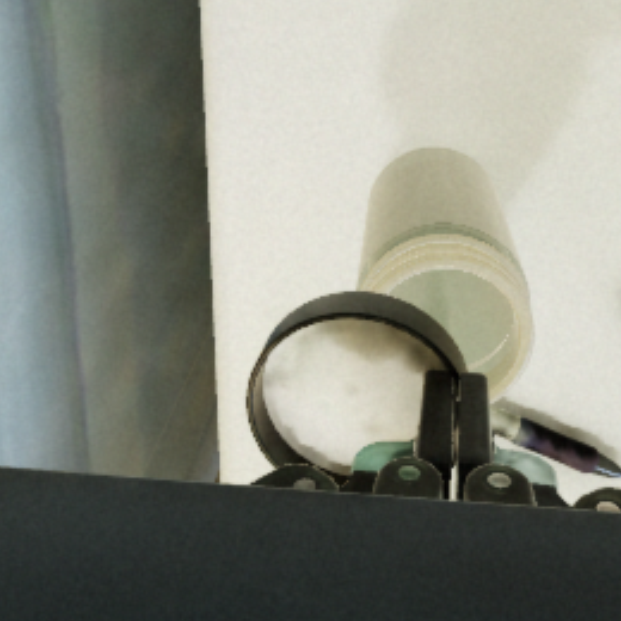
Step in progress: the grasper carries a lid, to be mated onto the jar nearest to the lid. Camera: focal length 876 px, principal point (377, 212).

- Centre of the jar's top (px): (445, 340)
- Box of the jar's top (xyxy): [357, 258, 534, 417]
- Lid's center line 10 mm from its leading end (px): (358, 407)
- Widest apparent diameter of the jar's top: 178 px
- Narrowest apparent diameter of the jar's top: 158 px
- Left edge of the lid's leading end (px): (259, 381)
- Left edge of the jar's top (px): (356, 341)
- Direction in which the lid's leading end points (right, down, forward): [0.11, -0.31, 0.94]
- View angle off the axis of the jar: 27 degrees
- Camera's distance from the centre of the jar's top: 21.9 cm
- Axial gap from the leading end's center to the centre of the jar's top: 7.6 mm
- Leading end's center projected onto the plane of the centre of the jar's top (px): (364, 370)
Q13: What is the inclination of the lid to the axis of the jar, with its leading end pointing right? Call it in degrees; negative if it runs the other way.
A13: 5
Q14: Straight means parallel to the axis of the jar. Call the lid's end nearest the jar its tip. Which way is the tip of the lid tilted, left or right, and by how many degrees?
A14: Right, 5 degrees
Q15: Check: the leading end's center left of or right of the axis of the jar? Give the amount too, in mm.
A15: Left, 20.2 mm
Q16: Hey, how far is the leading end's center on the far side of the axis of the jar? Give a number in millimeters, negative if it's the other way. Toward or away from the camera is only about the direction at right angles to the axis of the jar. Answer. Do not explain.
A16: 8.2
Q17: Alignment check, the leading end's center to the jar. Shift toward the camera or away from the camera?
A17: Toward
